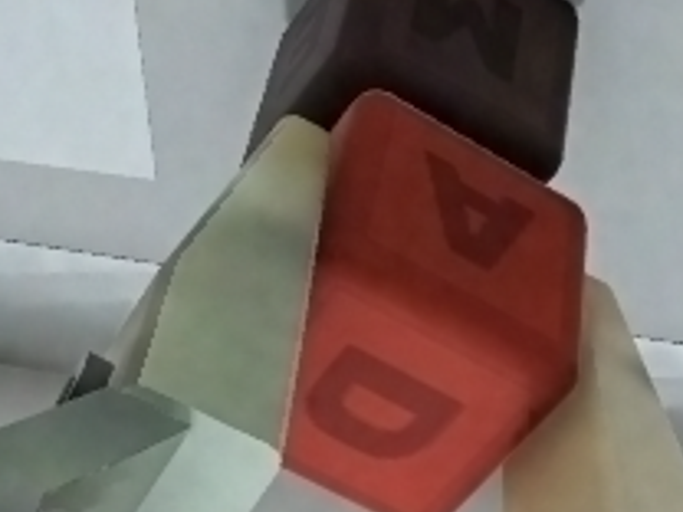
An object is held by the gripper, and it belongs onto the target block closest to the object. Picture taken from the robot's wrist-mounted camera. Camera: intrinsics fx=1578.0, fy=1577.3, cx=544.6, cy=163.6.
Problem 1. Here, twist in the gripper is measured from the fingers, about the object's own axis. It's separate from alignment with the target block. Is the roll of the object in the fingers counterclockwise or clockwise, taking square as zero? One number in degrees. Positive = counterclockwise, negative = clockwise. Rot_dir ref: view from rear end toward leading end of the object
-1
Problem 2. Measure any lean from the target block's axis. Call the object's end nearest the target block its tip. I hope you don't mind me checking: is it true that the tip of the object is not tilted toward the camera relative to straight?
Yes
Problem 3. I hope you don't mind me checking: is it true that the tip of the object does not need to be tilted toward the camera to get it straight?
No
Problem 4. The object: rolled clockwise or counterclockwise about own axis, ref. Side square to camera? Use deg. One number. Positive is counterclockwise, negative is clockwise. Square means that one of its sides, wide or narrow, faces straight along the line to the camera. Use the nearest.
-23
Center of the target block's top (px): (393,186)
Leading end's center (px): (415,225)
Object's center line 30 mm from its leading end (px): (384,383)
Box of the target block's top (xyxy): [234, 60, 560, 294]
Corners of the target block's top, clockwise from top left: (343,60), (560,173), (436,294), (234,198)
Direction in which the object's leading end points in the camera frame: [0.05, -0.58, 0.82]
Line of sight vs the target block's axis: 48°
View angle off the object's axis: 38°
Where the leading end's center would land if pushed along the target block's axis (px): (422,190)
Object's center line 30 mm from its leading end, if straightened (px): (378,415)
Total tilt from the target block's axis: 11°
